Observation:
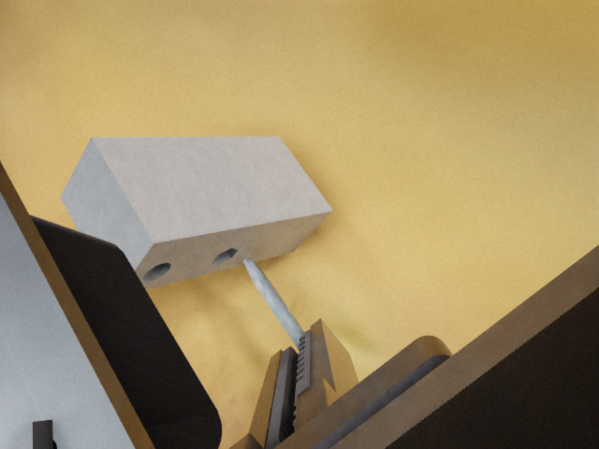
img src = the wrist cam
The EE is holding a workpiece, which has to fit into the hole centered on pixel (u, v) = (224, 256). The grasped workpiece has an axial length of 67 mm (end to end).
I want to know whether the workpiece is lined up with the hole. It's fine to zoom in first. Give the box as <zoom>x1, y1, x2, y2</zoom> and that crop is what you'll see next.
<zoom>180, 220, 320, 360</zoom>
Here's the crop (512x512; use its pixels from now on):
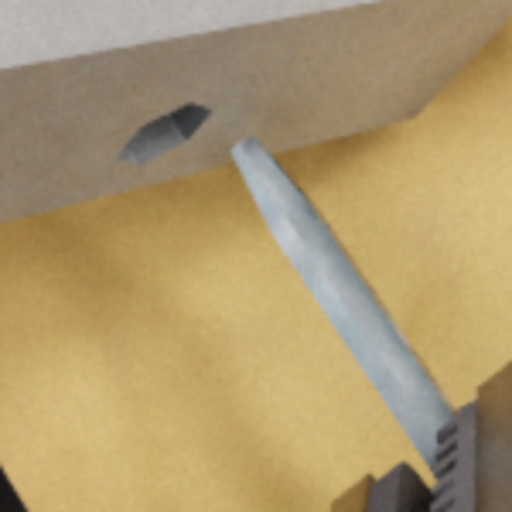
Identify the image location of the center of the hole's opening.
(164, 134)
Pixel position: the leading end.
(243, 145)
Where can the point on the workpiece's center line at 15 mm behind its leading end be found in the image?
(343, 291)
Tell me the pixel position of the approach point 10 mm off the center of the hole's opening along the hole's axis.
(231, 239)
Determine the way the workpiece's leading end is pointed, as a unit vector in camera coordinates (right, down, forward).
[-0.55, -0.74, 0.39]
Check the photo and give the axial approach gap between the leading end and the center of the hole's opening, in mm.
1.6 mm
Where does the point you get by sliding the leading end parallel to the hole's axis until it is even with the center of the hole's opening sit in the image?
(233, 129)
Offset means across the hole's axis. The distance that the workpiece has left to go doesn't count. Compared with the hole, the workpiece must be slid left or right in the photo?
Left
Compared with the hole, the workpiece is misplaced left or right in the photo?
Right
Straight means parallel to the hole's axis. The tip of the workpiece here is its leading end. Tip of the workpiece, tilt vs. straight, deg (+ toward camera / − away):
-5°
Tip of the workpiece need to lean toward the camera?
Yes
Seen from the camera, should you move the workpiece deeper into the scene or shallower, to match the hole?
Shallower
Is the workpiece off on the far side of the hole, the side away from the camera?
Yes
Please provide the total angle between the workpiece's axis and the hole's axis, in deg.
5°
